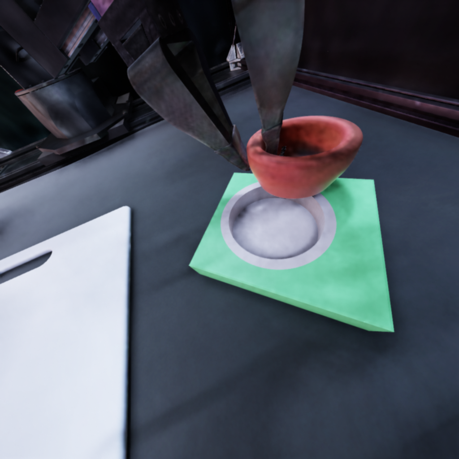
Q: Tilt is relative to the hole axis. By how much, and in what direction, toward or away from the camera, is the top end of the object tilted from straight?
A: 6° away from the camera
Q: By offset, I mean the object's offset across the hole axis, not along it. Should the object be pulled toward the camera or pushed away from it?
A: pulled
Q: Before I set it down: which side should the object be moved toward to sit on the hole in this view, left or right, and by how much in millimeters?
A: Left, 11.7 millimeters
